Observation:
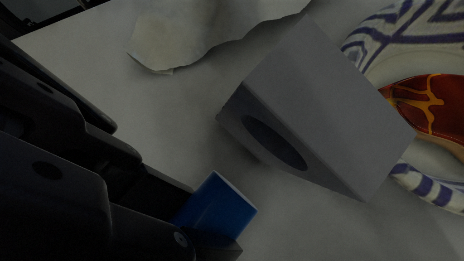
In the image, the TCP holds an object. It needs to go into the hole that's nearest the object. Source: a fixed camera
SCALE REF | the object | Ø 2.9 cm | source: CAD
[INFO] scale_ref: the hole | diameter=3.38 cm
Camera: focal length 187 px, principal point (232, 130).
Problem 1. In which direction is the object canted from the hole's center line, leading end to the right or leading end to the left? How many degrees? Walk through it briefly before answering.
Leading end at (235, 189)
20 mm back along its center line: (208, 222)
If it were straight, that would be at (207, 222)
The difference has a component of 0.7 px to the right
At about 2.18 px/mm, that's 0.7 / 2.18 = 0.3 mm
Its back end leans asin(0.3 / 20) = 1° that way, so its leading end points to the left
=> Left, 1°
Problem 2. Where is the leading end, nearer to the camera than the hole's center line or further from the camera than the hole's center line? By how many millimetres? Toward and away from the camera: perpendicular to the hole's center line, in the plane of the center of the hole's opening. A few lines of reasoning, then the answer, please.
Leading end at (235, 189), hole at (271, 143)
Gap along the axis ≈ 24.7 mm
Pushed straight in, it lands at (268, 151)
Its miss has a component of 8.5 px further from the camera
Scale that way ≈ 0.44 px/mm
Offset = 8.5 / 0.44 = 19.3 mm
=> Further, 19.3 mm
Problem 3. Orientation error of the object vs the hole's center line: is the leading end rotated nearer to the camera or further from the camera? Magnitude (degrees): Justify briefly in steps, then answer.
If it were straight, the object would be seen about 94° from end-on
It's seen about 93° from end-on
Its back end leans 94 - 93 = 1° nearer to the camera, so its leading end points further from the camera
=> Further, 1°
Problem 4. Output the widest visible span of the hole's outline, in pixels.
86 px
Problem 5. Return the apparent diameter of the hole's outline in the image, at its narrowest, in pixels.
20 px
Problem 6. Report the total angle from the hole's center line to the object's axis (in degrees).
1°
